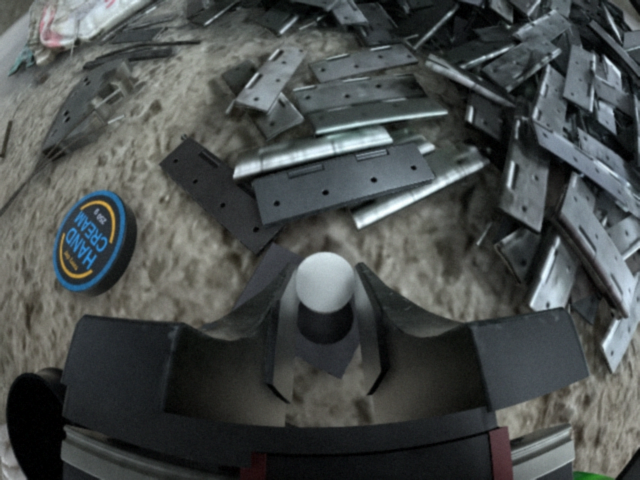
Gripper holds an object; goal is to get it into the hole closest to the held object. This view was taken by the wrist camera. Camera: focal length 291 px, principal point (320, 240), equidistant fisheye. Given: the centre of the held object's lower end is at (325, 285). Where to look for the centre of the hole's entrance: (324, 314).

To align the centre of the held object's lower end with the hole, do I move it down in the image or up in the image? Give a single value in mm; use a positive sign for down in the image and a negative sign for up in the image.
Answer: 14.7
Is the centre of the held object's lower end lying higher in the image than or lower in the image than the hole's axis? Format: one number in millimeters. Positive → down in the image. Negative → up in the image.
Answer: -14.7
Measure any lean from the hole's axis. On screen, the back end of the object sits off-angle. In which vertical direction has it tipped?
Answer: Down
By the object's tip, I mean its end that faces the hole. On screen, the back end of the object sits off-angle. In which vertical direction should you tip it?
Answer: Up
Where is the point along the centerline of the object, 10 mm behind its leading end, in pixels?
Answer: (324, 282)
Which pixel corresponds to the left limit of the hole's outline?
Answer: (293, 314)
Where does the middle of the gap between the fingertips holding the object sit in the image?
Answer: (324, 261)
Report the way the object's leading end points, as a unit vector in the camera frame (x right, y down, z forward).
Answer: [0.03, 0.30, 0.95]
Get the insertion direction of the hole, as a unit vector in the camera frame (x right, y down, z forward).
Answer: [0.02, 0.38, 0.93]
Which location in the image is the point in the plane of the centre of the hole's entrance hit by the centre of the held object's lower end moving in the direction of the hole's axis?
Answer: (325, 288)
